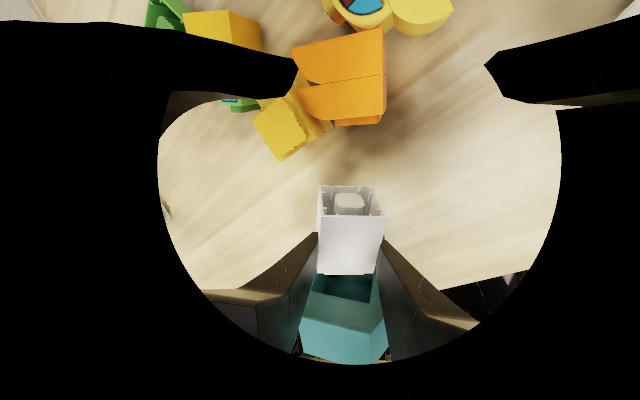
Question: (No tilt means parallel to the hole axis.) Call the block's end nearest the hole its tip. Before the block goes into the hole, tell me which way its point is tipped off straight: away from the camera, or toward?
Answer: Away
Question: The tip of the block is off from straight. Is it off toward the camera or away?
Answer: away
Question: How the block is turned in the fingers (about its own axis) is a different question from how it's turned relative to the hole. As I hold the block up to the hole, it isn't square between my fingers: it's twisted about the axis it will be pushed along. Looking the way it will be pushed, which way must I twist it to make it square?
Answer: Clockwise
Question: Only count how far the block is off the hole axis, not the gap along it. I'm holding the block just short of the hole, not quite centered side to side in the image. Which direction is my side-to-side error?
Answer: Leftward.
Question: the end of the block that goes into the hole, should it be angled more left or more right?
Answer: right
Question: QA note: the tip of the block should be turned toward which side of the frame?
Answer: Right
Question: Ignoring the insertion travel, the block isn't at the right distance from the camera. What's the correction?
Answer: Bring it closer to the camera.
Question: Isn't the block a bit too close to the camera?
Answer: No
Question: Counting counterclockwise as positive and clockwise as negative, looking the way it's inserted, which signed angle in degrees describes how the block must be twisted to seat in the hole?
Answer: -20°
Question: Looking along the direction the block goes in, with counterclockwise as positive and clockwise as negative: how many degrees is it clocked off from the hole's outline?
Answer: 20°
